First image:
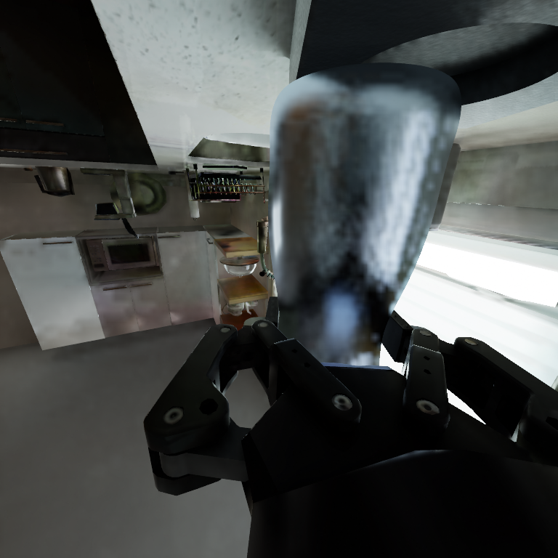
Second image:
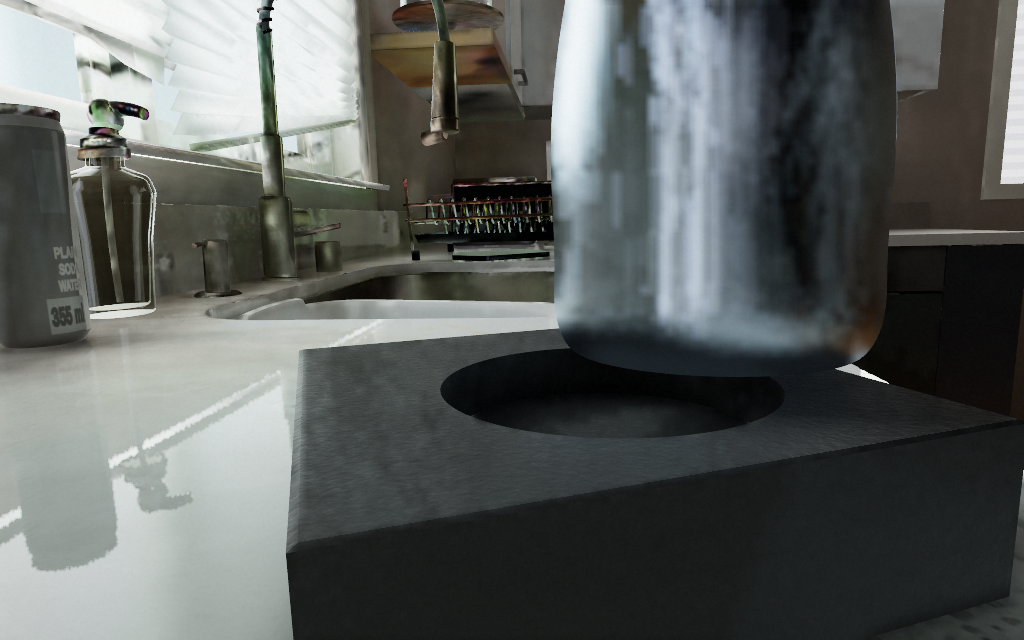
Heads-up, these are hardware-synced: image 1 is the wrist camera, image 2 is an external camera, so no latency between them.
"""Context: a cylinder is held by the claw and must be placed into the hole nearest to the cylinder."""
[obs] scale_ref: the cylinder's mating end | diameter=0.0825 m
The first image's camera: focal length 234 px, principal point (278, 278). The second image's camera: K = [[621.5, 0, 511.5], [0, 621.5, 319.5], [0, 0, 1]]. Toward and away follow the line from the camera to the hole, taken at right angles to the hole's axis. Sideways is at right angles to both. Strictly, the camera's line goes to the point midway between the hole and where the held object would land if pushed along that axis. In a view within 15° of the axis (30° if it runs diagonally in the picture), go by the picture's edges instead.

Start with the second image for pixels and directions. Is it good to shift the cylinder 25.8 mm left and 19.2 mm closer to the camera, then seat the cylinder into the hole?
Yes. It's already straight, so go ahead.
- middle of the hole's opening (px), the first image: (435, 83)
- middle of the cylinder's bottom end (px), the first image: (359, 97)
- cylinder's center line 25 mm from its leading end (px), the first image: (351, 158)
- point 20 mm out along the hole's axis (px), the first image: (423, 135)
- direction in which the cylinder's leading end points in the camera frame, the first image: [0.03, -0.92, -0.39]
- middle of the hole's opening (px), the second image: (605, 381)
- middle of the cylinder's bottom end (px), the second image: (706, 348)
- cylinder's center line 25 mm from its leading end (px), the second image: (708, 256)
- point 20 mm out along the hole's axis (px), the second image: (605, 302)
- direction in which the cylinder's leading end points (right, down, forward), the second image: [0.03, 0.99, 0.13]
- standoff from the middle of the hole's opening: 5.1 mm
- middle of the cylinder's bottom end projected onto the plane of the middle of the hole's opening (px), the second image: (706, 366)
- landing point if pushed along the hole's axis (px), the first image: (361, 83)
